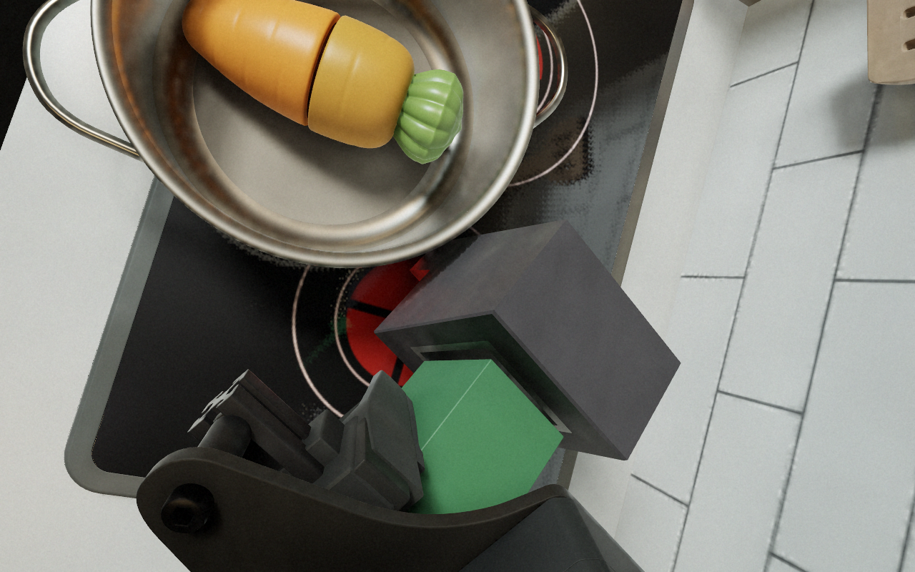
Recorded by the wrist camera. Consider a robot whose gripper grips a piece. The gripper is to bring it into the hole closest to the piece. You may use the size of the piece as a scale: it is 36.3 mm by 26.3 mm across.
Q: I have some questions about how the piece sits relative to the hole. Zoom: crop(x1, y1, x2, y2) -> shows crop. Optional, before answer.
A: crop(400, 230, 690, 520)
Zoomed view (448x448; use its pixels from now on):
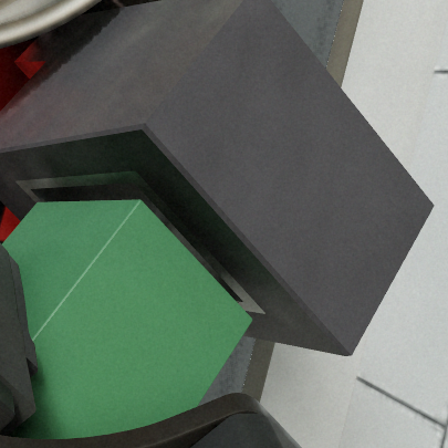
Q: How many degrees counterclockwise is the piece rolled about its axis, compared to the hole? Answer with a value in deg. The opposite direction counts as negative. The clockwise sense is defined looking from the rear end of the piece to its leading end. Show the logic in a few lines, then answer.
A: Across its leading end, its midline runs from [82, 200] to [185, 307]
Matched to the hole, that would run from [83, 200] to [184, 306]
So it's rolled about 1° counterclockwise
=> 1
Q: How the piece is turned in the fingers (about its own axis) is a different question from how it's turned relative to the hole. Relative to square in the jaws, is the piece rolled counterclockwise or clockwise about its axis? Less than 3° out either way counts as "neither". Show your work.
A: Across its leading end, its midline runs from [82, 200] to [185, 307]
Square in the fingers, that would run from [84, 200] to [184, 306]
So it's rolled about 2° counterclockwise
=> neither
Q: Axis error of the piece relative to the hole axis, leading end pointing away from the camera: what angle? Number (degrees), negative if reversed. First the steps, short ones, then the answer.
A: Leading end at [135, 254]
20 mm back along its center line: [60, 354]
If it were straight, that would be at [61, 354]
The difference has a component of 0.4 px away from the camera
At about 1.22 px/mm, that's 0.4 / 1.22 = 0.3 mm
Its rear end leans asin(0.3 / 20) = 1° that way, so its leading end points toward the camera
=> -1
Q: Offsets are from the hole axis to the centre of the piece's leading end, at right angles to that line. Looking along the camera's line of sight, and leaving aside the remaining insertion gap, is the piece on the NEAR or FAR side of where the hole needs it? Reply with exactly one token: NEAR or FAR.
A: NEAR
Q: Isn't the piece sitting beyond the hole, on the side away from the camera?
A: No
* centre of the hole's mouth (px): [127, 240]
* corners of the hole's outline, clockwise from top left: [29, 189], [134, 182], [243, 302], [122, 284]
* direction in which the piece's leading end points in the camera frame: [0.60, -0.68, 0.42]
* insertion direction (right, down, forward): [0.59, -0.68, 0.43]
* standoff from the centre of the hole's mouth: 3.2 mm
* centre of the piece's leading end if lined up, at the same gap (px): [116, 254]
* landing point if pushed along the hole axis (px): [146, 239]
